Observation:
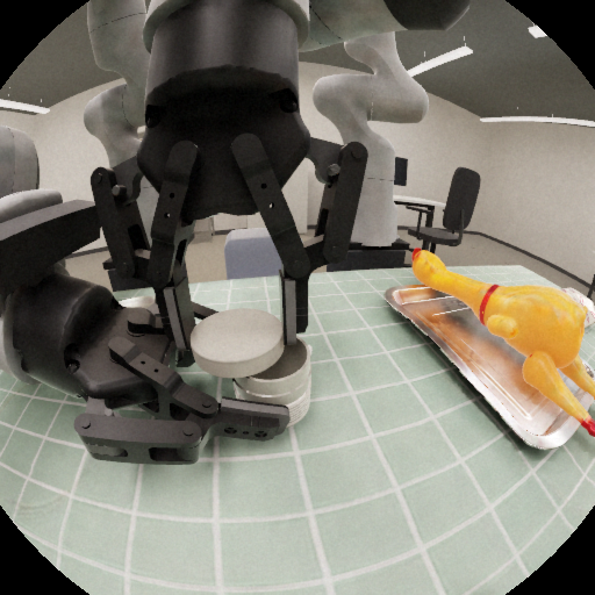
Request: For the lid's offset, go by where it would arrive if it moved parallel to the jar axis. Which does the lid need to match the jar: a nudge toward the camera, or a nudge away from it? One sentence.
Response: It needs a nudge toward the camera.

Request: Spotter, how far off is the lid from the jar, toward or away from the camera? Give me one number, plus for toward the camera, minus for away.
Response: -6.4 mm

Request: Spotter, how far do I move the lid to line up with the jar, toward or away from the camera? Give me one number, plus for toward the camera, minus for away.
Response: +6.4 mm

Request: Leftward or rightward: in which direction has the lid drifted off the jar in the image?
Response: Leftward
